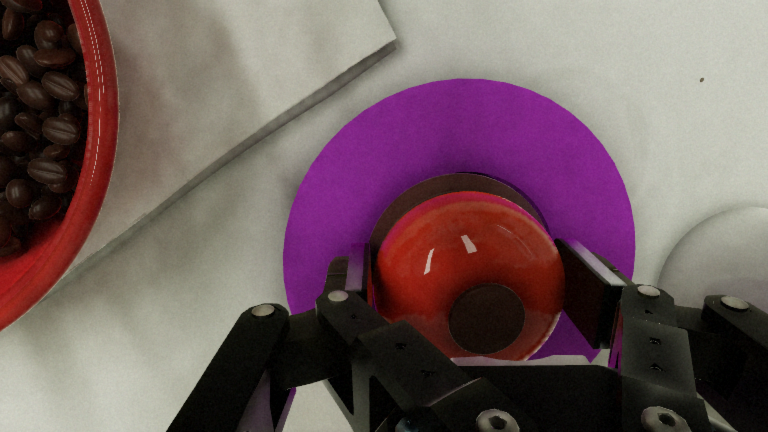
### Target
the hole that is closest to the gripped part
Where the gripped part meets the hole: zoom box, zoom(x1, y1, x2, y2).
zoom(290, 60, 650, 420)
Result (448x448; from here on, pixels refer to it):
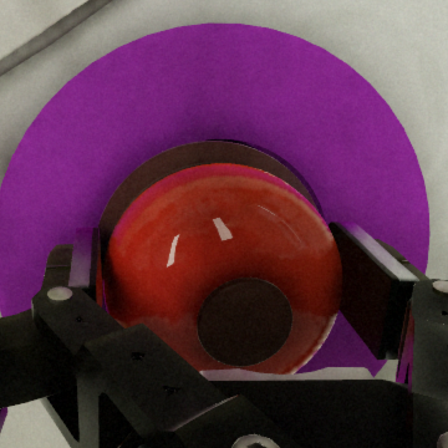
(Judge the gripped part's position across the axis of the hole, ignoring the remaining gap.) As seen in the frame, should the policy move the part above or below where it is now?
Below
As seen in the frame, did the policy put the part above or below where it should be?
Above
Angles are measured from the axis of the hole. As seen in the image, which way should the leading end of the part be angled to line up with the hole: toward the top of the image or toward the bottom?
bottom
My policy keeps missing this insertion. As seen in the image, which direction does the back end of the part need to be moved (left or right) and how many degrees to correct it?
Right, 2 degrees
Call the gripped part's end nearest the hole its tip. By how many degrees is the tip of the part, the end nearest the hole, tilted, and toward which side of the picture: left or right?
2° to the right
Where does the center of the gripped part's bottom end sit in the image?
(206, 254)
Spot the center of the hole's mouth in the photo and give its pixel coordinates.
(217, 254)
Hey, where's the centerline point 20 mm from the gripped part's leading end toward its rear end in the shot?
(220, 280)
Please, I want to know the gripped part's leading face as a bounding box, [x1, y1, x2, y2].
[94, 140, 318, 356]
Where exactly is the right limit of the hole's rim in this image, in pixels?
(328, 251)
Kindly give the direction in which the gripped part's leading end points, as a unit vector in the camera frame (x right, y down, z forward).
[-0.04, -0.26, 0.97]
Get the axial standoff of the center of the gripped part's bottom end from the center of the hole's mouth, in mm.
4
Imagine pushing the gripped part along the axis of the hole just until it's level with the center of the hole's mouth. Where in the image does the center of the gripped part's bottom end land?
(203, 251)
